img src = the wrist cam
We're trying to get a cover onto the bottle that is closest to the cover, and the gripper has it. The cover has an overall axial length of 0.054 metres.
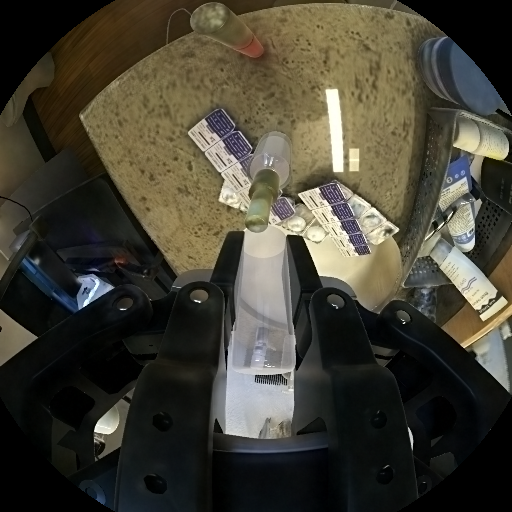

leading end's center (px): [263, 242]
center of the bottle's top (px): [255, 225]
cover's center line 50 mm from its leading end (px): [263, 358]
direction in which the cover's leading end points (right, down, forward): [0.02, -0.76, 0.65]
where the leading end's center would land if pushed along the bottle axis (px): [267, 222]
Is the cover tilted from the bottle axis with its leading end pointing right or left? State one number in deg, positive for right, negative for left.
-8
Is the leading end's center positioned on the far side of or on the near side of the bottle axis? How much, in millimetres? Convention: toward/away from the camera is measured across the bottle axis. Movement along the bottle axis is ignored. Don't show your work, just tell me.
near side, 3.2 mm
